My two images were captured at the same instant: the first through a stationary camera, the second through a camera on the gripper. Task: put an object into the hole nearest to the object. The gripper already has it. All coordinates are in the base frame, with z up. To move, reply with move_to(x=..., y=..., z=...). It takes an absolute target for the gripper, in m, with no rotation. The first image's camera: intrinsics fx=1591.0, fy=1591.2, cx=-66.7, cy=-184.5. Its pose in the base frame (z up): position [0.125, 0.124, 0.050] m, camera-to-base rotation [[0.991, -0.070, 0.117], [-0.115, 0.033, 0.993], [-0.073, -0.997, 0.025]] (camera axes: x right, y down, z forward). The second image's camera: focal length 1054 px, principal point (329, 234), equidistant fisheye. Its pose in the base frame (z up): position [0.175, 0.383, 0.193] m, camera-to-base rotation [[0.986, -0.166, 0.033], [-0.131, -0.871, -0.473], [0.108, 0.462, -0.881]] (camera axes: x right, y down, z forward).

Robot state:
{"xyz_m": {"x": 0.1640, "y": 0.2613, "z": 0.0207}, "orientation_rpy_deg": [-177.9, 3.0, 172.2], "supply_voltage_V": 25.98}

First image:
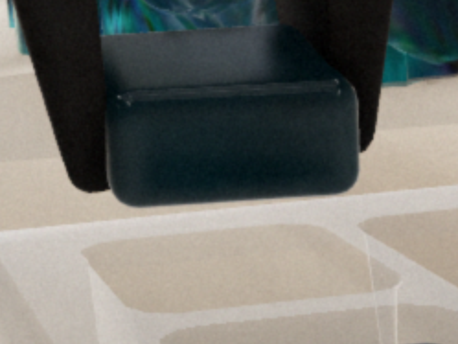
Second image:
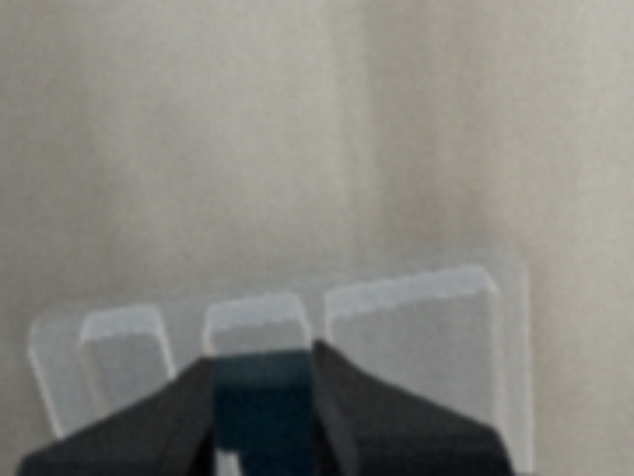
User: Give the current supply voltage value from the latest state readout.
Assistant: 25.98 V
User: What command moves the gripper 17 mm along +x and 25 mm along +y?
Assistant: move_to(x=0.1810, y=0.2863, z=0.0207)
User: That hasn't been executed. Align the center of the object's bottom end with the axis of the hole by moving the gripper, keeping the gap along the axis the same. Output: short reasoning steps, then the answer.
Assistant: Now at {"x": 0.1640, "y": 0.2613, "z": 0.0207}
Move by {"x": 0.0002, "y": -0.0023, "z": 0.0000}
x: 0.1640 + 0.0002 = 0.1642
y: 0.2613 - 0.0023 = 0.2590
z: 0.0207 + 0.0000 = 0.0207
Final answer: move_to(x=0.1642, y=0.2590, z=0.0207)
